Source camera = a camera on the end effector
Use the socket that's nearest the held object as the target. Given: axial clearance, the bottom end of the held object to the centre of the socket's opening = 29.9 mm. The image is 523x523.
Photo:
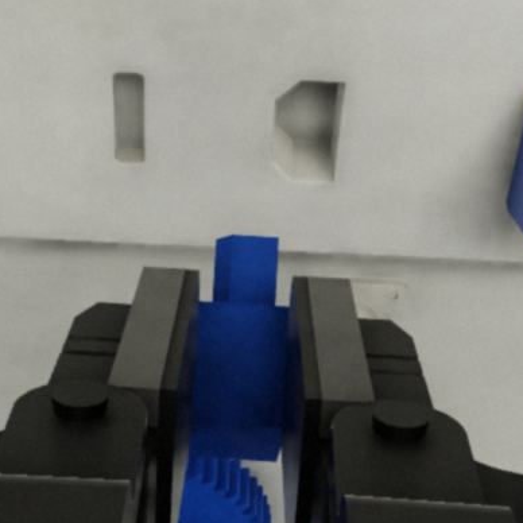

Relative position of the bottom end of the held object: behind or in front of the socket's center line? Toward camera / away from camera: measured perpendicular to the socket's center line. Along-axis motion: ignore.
In front

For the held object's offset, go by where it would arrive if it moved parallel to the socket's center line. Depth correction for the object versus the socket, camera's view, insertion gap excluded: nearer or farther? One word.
farther

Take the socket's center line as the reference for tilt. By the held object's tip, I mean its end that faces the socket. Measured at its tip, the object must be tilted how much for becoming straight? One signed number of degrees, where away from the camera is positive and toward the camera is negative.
+28°

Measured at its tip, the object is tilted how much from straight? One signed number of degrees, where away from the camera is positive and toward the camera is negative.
-28°

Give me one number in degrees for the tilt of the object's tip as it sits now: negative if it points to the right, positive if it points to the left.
-2°

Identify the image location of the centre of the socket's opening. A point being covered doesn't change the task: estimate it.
(305, 133)

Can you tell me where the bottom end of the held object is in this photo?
(245, 257)

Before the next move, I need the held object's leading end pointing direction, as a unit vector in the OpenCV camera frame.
[0.06, -0.96, 0.29]

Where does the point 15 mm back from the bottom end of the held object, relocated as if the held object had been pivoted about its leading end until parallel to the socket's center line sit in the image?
(242, 334)

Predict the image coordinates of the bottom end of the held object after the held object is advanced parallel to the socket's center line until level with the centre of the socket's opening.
(250, 129)

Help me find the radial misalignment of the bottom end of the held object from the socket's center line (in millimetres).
8.6
